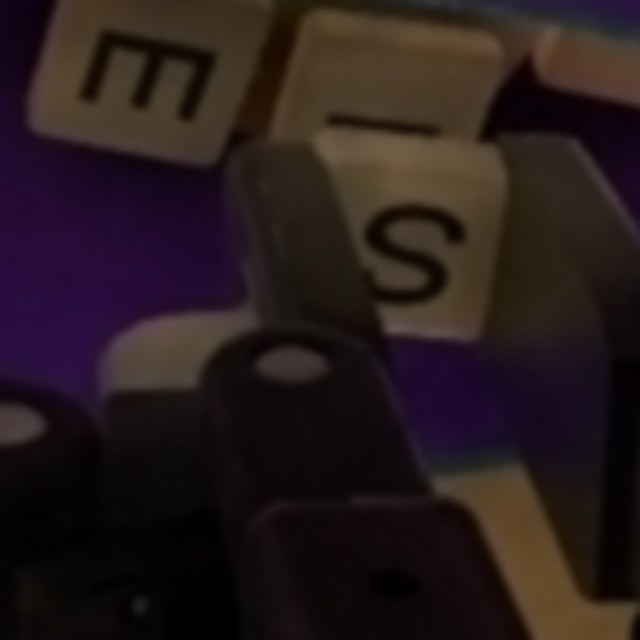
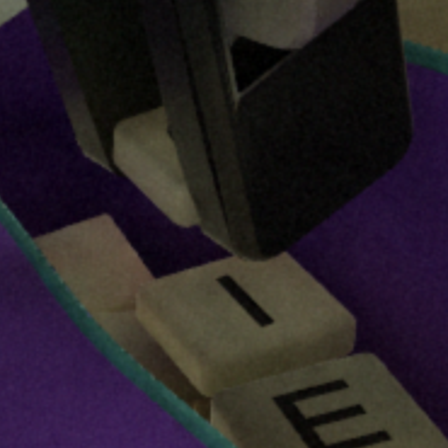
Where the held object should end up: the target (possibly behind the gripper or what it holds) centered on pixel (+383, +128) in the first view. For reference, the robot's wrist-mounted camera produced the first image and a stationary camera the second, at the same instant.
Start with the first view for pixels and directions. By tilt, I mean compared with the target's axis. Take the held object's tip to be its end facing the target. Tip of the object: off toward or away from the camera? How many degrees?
Toward, 3.4°
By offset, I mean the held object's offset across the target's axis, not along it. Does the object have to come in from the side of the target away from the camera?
No
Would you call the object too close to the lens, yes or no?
Yes
